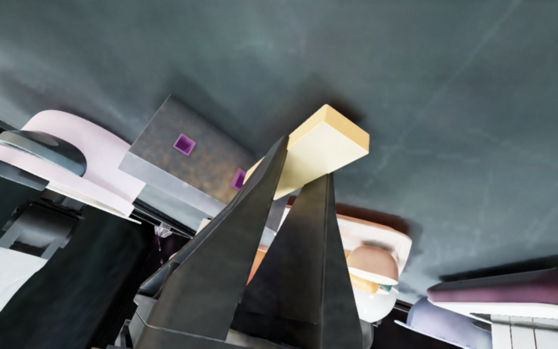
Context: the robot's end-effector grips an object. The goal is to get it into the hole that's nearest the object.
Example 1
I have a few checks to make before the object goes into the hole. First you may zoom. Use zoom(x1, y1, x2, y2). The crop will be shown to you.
zoom(180, 50, 390, 260)
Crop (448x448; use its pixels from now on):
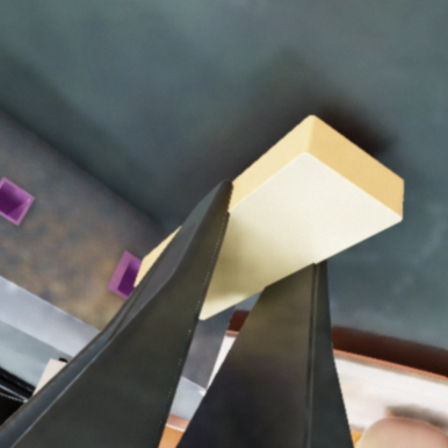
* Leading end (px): x=172, y=290
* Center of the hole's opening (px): x=156, y=294
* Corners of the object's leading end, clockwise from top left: x=142, y=259, x=210, y=293, x=202, y=320, x=132, y=286
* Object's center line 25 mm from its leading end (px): x=215, y=261
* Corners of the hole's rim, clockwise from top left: x=131, y=258, x=192, y=299, x=180, y=328, x=116, y=289
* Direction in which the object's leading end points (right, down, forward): [-0.51, 0.34, 0.79]
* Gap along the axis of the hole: 9.0 mm
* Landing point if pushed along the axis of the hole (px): x=156, y=293
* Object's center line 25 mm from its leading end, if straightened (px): x=226, y=280

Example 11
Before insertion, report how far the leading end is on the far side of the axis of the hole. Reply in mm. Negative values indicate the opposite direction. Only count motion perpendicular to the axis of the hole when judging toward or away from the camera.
+0.2

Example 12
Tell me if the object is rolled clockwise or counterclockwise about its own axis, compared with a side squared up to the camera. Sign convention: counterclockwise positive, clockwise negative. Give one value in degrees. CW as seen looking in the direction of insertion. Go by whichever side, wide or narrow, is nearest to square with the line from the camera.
+35

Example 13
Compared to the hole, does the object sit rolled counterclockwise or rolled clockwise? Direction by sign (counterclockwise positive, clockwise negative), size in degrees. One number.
+2

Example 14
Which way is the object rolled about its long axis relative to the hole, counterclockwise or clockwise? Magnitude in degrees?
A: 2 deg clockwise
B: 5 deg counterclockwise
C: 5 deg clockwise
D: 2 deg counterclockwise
D

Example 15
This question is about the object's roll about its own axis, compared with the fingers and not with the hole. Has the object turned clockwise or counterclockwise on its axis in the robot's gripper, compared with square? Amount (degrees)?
0 deg

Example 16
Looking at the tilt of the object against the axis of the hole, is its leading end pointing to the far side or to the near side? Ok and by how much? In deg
5 deg to the far side
